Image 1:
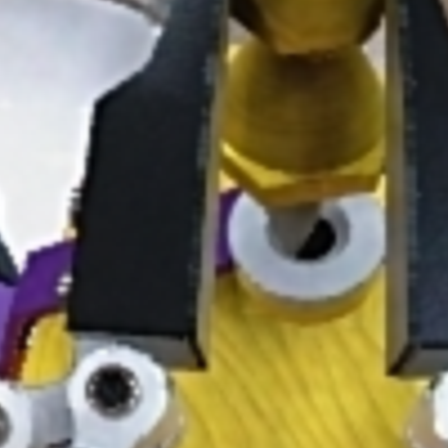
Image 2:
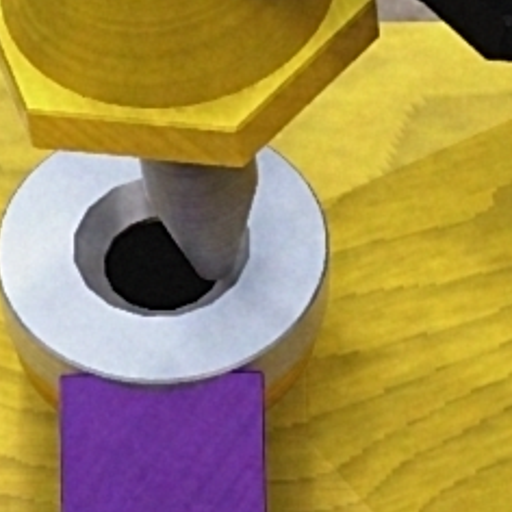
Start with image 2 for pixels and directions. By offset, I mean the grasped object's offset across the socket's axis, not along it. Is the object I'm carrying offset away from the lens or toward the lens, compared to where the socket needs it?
It's offset toward the lens.

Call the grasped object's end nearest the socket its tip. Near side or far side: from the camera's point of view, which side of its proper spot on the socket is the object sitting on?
Near side

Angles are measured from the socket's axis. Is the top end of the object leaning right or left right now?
Left

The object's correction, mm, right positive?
-4.6 mm

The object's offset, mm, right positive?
4.6 mm

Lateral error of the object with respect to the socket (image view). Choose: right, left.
Right
